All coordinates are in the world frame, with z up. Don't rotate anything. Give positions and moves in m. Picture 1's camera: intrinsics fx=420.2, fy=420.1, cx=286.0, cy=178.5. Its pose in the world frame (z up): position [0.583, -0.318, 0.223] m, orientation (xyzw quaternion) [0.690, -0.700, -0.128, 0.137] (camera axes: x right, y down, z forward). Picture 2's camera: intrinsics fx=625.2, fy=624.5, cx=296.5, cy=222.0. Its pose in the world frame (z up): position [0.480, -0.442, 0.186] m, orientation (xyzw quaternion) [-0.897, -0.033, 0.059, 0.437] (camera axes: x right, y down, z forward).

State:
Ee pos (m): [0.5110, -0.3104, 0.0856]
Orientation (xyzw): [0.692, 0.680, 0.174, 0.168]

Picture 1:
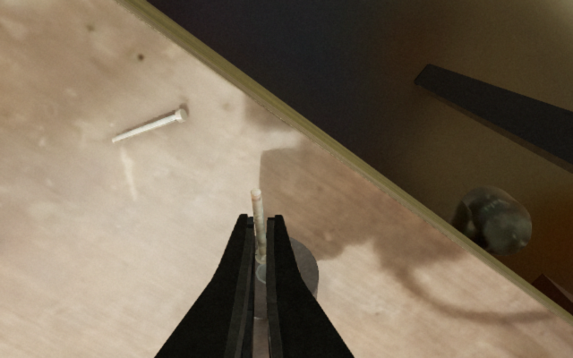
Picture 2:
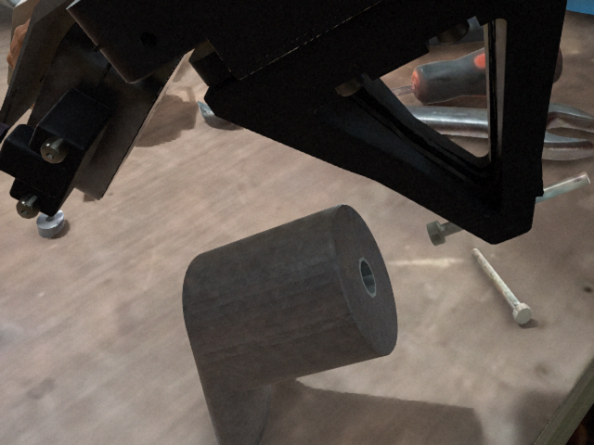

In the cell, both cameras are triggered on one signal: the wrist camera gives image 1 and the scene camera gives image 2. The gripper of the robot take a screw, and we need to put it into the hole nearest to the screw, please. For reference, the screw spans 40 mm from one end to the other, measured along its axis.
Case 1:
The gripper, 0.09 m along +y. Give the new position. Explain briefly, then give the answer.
Now at [0.5110, -0.3104, 0.0856]
Move by [0.0000, 0.0900, 0.0000]
x: 0.5110 + 0.0000 = 0.5110
y: -0.3104 + 0.0900 = -0.2204
z: 0.0856 + 0.0000 = 0.0856
So: [0.5110, -0.2204, 0.0856]

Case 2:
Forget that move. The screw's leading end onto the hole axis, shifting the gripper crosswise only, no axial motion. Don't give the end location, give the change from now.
[0.0026, -0.0015, -0.0058]
